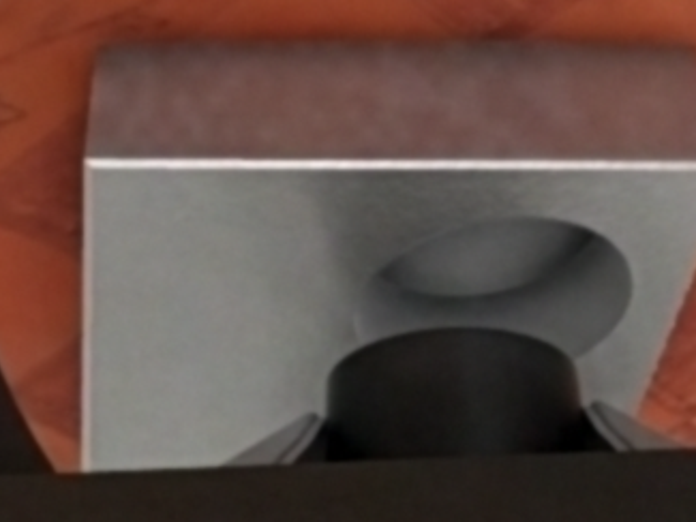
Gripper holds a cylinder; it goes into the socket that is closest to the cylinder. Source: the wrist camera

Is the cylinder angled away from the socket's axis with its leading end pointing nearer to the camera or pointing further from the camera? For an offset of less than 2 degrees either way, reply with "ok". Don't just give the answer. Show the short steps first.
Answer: Leading end at (452, 381)
10 mm back along its center line: (455, 473)
If it were straight, that would be at (463, 466)
The difference has a component of 6.9 px further from the camera
At about 4.84 px/mm, that's 6.9 / 4.84 = 1.4 mm
Its tail end leans asin(1.4 / 10) = 8° that way, so its leading end points nearer to the camera
Final answer: Nearer
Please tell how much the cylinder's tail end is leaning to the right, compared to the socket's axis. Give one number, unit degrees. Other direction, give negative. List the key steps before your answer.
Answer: Leading end at (452, 381)
10 mm back along its center line: (455, 473)
If it were straight, that would be at (463, 466)
The difference has a component of 9.2 px to the left
At about 9.29 px/mm, that's 9.2 / 9.29 = 1.0 mm
Its tail end leans asin(1.0 / 10) = 6° that way, so its leading end points to the right
Final answer: -6
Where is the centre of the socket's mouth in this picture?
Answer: (495, 306)
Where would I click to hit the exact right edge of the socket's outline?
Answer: (633, 283)
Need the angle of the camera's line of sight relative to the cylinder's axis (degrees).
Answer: 67 degrees
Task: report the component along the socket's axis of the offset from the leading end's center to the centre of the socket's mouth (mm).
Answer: 8.7 mm
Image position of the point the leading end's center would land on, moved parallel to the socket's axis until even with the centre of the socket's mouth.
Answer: (443, 314)
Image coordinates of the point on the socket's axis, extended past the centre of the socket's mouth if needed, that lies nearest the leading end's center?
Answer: (506, 373)
